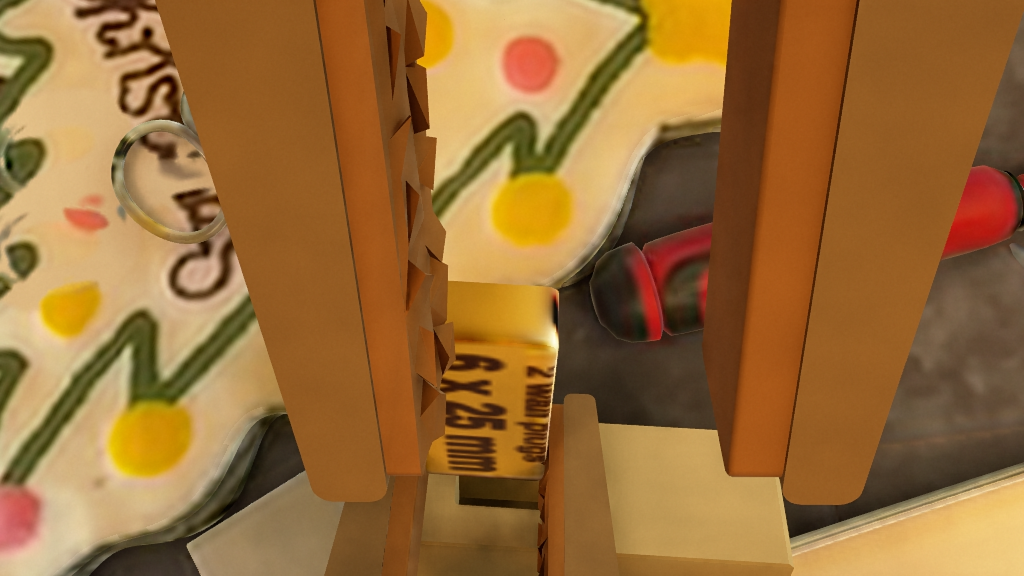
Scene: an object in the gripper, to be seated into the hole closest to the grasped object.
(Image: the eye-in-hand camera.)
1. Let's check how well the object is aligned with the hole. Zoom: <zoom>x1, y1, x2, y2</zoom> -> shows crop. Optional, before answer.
<zoom>160, 26, 710, 576</zoom>
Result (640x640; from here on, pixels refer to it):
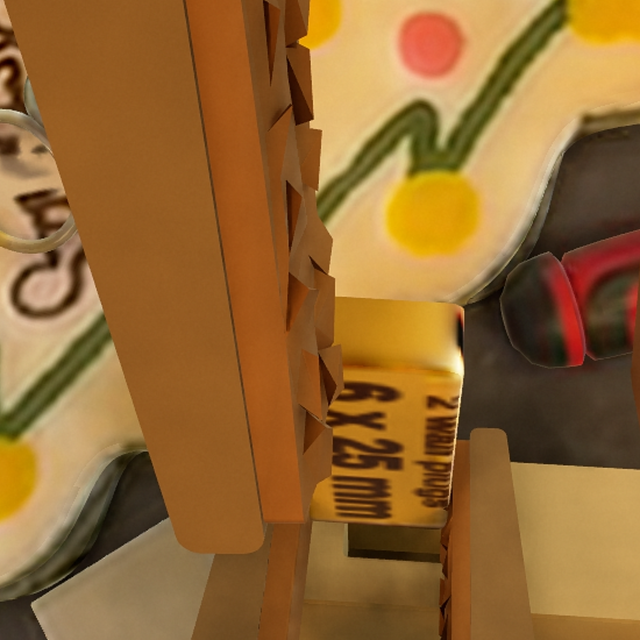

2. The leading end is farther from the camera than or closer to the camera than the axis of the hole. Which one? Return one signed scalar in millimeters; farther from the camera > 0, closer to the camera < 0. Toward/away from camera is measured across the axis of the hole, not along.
-1.9

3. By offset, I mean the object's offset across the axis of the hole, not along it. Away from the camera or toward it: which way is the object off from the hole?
toward

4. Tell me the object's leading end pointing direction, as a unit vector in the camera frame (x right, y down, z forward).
[-0.02, 0.51, 0.86]

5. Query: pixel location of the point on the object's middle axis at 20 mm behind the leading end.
[375, 432]

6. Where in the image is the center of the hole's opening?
[416, 532]

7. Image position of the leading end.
[376, 499]

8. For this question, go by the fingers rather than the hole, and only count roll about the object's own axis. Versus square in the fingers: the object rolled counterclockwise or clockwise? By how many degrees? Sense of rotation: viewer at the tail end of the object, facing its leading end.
1° clockwise

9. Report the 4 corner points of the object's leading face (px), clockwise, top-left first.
[308, 467], [449, 476], [446, 532], [302, 523]

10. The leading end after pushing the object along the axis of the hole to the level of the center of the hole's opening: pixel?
[376, 544]

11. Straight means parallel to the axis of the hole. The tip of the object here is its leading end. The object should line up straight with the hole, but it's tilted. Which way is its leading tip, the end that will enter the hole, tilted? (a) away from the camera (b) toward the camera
a

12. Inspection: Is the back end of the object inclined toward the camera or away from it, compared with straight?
The back end is inclined 15° toward the camera.

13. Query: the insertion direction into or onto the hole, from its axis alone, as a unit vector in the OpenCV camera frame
[-0.02, 0.72, 0.69]

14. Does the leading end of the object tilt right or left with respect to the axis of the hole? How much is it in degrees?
0°

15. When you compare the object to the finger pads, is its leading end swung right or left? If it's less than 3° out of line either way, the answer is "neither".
neither

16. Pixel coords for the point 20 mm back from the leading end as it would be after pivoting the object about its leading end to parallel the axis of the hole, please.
[376, 391]
